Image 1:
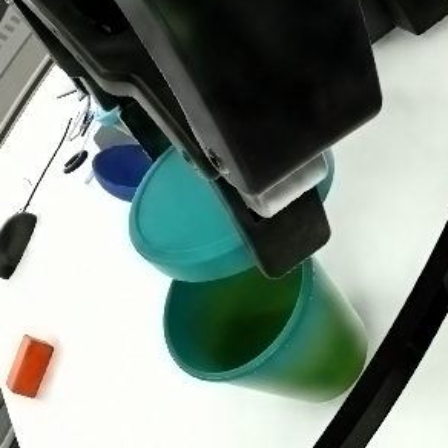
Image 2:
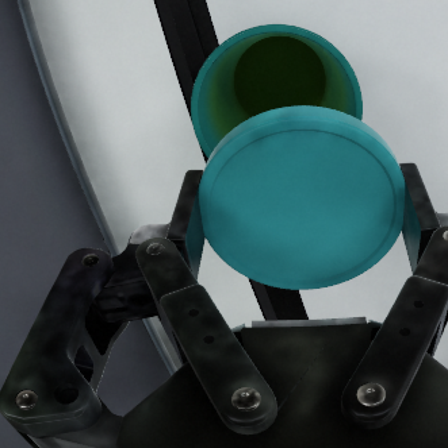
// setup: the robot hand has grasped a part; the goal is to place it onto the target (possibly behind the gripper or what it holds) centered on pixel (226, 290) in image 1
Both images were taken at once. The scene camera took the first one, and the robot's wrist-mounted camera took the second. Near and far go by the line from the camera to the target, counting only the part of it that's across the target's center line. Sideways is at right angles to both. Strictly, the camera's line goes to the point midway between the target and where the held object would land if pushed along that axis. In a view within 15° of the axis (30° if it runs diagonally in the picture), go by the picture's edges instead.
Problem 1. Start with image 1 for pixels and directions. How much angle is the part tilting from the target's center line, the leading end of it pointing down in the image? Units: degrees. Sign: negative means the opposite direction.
10

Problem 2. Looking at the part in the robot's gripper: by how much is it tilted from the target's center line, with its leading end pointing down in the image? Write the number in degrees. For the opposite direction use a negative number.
10

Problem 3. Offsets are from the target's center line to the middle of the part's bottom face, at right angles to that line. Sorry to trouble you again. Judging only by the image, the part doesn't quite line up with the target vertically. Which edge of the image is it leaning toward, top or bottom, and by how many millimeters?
Top, 28 mm

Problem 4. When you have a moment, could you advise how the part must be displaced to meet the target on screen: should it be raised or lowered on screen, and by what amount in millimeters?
Lowered, 28 mm

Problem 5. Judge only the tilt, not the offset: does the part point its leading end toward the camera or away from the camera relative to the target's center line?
away
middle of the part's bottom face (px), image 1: (230, 190)
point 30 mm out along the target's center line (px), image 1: (166, 252)
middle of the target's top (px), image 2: (276, 111)
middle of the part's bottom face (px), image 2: (302, 198)
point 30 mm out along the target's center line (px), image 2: (273, 131)
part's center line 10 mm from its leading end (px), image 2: (302, 214)
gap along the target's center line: 20 mm
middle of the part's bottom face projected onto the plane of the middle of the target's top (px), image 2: (300, 179)
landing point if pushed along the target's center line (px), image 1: (265, 220)

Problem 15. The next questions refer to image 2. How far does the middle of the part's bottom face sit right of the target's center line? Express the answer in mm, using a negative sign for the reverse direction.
10

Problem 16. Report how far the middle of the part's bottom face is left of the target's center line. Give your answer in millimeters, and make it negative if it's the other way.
-10
